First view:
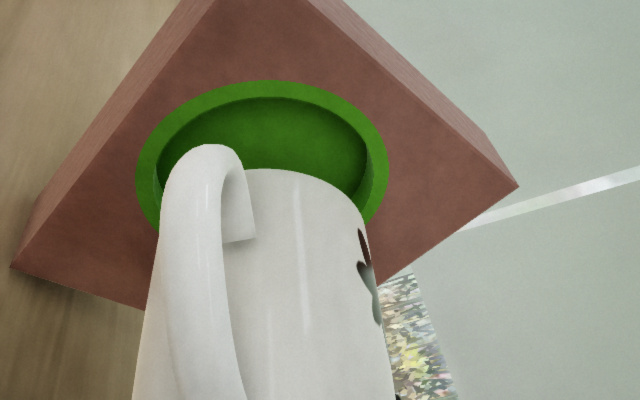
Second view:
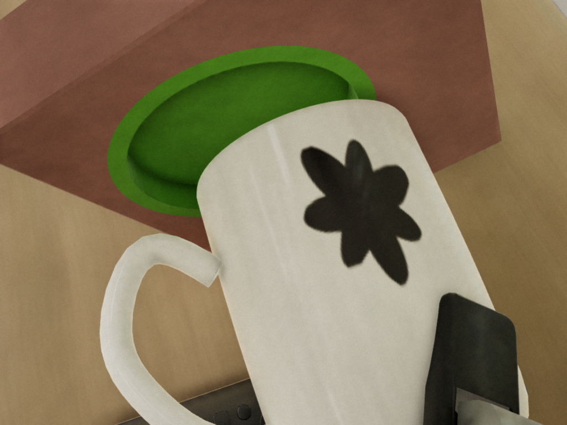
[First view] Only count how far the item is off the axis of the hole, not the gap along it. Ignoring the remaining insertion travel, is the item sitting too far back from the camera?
Yes.
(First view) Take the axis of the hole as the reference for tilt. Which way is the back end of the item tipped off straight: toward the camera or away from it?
The back end is tipped away from the camera.
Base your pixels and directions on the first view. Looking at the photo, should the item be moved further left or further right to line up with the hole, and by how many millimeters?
Further right, 2.4 mm
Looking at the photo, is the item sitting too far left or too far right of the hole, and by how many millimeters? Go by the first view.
Too far left, 2.4 mm
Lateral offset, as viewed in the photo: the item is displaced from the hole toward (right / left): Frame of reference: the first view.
Left
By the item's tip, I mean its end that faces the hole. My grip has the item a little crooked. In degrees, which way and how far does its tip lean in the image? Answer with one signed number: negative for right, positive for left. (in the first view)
-4°
